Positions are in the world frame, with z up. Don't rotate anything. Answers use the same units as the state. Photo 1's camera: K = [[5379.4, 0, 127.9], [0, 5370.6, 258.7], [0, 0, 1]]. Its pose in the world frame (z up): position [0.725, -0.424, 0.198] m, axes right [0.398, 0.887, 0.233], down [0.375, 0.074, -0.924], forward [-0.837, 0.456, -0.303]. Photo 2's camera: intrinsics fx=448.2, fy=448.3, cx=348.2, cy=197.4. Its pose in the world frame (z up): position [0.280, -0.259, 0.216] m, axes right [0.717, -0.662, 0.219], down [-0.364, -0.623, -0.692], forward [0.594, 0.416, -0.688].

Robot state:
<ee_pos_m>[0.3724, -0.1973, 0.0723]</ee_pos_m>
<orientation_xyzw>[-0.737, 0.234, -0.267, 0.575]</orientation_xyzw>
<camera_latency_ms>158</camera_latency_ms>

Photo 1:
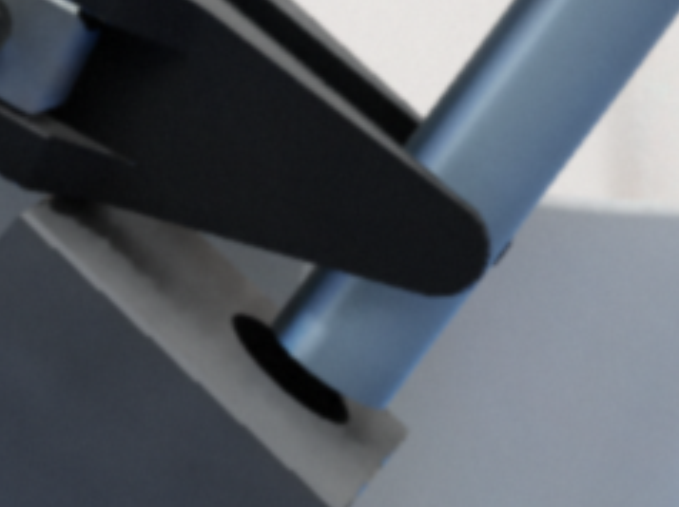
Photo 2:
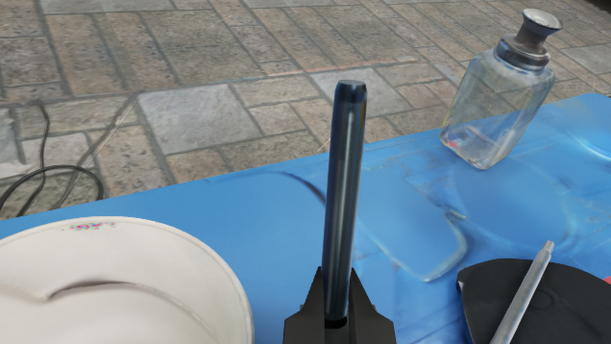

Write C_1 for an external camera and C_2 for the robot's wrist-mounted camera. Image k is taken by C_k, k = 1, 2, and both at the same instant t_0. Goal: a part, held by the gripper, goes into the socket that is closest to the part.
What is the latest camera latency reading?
158 ms
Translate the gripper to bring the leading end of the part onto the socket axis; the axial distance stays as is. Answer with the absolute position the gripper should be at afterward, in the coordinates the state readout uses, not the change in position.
[0.3708, -0.1984, 0.0732]
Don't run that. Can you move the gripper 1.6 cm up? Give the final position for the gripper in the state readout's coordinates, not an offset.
[0.3724, -0.1973, 0.0883]
